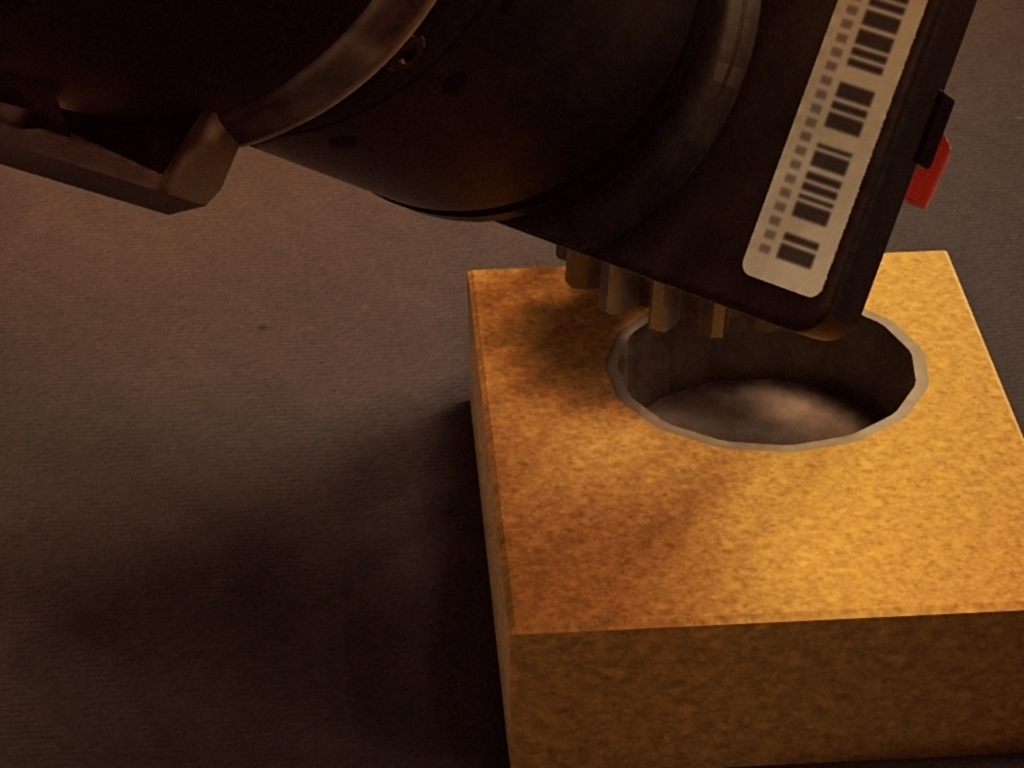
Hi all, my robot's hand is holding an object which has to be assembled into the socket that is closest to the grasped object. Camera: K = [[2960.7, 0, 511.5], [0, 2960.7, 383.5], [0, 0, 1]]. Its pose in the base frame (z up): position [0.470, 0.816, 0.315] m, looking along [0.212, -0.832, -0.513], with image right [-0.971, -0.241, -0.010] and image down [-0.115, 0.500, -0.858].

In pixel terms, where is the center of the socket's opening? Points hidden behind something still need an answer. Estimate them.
(766, 366)

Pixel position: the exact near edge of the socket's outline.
(765, 445)

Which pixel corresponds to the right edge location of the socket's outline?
(916, 371)

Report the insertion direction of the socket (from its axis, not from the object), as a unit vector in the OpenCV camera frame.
[0.01, 0.86, 0.51]

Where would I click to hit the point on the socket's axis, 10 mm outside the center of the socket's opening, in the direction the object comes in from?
(769, 306)

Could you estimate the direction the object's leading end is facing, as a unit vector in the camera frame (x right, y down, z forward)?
[-0.05, 0.84, 0.54]

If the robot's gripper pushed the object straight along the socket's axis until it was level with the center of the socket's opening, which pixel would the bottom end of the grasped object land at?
(697, 327)

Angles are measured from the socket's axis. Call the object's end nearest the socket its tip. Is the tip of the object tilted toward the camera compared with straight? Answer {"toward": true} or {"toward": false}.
{"toward": false}

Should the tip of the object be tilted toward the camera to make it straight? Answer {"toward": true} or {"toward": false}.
{"toward": true}

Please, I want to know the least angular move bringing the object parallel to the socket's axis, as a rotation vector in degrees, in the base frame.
[1, 4, 0]

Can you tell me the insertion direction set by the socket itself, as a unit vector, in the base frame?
[0.00, 0.00, -1.00]

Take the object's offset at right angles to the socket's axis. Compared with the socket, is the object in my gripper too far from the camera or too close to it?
It's too far from the camera.

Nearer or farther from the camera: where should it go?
nearer

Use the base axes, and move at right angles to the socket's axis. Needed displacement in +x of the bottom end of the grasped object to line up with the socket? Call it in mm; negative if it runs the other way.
-12.1

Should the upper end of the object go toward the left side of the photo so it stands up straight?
Yes

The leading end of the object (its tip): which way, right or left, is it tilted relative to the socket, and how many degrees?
Left, 3°
